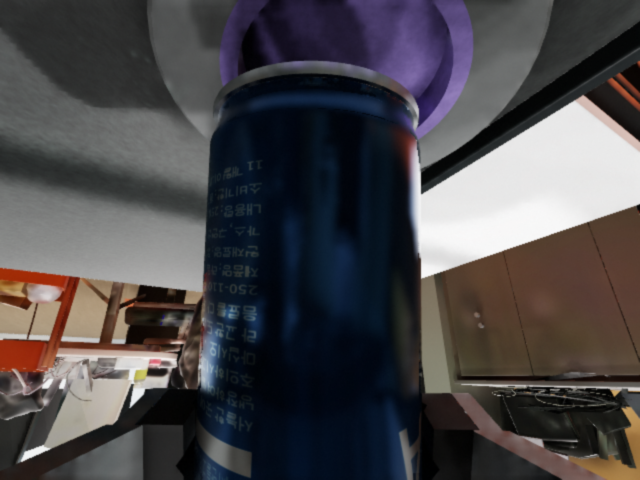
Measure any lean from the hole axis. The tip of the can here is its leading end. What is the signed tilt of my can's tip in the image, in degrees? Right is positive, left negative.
2°
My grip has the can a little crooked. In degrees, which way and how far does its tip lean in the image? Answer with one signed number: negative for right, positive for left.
-2°
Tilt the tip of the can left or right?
Left
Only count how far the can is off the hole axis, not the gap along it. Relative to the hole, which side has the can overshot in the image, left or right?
Left
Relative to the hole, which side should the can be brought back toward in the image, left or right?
Right
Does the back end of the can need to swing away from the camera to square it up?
No
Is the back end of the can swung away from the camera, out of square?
Yes
